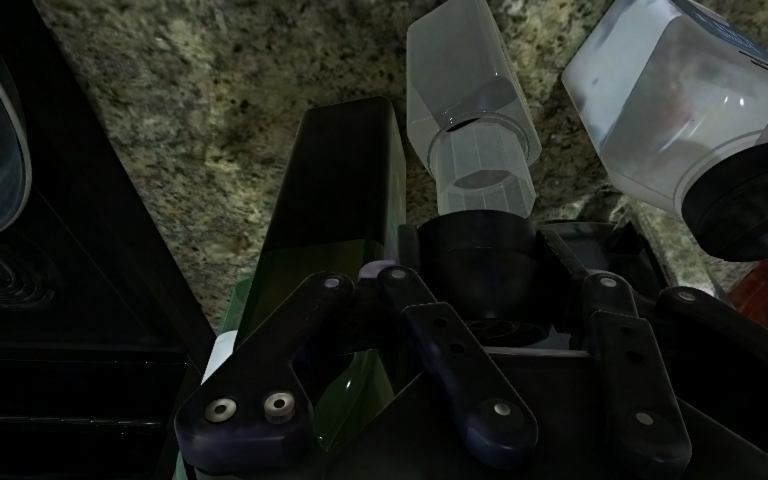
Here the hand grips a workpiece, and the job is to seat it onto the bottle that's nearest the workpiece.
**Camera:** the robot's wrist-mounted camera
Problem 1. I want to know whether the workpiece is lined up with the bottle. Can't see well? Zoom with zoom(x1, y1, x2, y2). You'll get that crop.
zoom(270, 100, 600, 430)
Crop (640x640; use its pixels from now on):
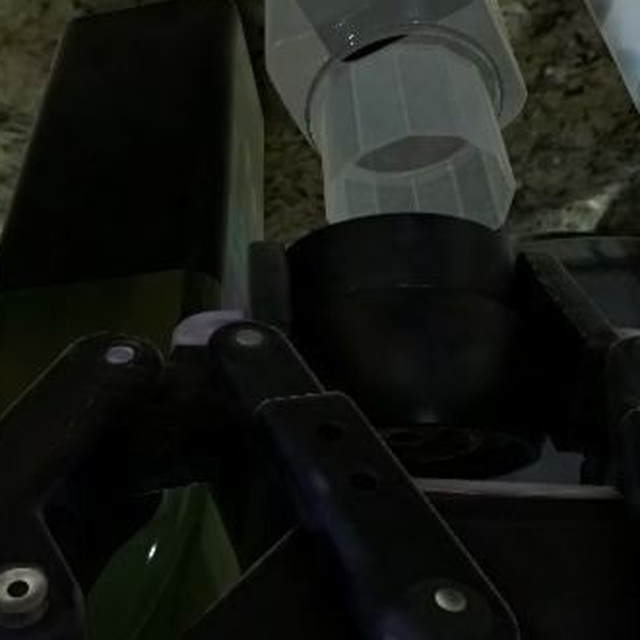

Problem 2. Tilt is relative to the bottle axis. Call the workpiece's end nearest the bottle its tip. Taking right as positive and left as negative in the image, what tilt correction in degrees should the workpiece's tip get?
-4°

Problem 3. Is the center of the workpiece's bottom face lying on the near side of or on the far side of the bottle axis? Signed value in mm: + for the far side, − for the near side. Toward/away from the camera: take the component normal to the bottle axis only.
-4.2

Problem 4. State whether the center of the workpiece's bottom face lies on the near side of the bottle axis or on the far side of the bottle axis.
near side

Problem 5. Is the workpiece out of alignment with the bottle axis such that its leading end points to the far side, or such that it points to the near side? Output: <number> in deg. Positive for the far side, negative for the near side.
-16

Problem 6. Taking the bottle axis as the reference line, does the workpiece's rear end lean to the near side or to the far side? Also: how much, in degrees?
far side, 16°

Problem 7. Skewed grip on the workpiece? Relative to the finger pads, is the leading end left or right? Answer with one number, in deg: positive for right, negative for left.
-1

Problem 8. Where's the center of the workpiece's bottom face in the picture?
(391, 269)

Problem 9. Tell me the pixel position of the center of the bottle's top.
(419, 203)

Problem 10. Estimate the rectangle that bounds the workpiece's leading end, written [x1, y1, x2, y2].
[275, 211, 513, 314]

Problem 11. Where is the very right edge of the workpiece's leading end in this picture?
(513, 257)

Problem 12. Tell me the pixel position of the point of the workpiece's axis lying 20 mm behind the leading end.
(398, 362)

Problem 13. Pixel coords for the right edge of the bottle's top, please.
(515, 186)

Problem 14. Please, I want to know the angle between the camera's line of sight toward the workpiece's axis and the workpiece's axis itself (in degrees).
64°

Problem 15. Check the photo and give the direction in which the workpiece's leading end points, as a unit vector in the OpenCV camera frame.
[0.02, -0.90, 0.44]

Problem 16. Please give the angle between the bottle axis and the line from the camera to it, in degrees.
44°

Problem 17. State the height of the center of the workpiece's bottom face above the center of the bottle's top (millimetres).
22.2 mm

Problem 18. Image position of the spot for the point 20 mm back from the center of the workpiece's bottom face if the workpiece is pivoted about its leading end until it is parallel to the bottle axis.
(402, 347)

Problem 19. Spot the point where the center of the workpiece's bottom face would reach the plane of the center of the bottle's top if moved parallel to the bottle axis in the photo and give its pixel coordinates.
(381, 195)
